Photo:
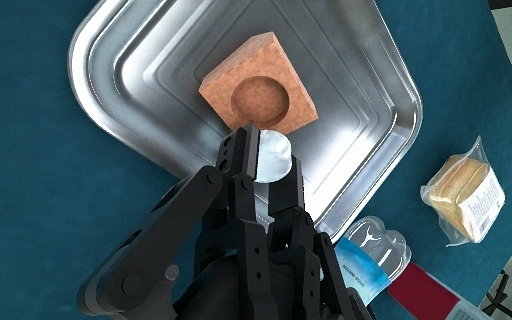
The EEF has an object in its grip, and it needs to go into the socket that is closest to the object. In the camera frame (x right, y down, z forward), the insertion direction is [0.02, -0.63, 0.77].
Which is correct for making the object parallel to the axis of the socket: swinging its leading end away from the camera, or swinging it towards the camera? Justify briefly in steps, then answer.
If it were straight, the object would be seen about 37° from end-on
It's seen about 46° from end-on
Its back end leans 46 - 37 = 9° away from the camera, so its leading end points towards the camera
Answer: away

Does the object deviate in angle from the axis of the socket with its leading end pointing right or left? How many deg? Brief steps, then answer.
Leading end at (265, 148)
10 mm back along its center line: (265, 159)
If it were straight, that would be at (265, 158)
The difference has a component of 0.3 px right
At about 1.65 px/mm, that's 0.3 / 1.65 = 0.2 mm
Its back end leans asin(0.2 / 10) = 1° that way, so its leading end points left
Answer: left, 1 degree

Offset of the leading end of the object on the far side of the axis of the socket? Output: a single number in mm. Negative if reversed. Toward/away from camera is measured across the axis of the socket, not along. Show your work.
Leading end at (265, 148), socket at (259, 104)
Gap along the axis ≈ 14.9 mm
Pushed straight in, it lands at (265, 135)
Its miss has a component of 30.8 px away from the camera
Scale that way ≈ 1.33 px/mm
Offset = 30.8 / 1.33 = 23.2 mm
Answer: +23.2
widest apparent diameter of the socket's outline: 59 px
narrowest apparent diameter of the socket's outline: 53 px
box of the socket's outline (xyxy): [230, 75, 289, 129]
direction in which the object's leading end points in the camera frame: [0.00, -0.75, 0.66]
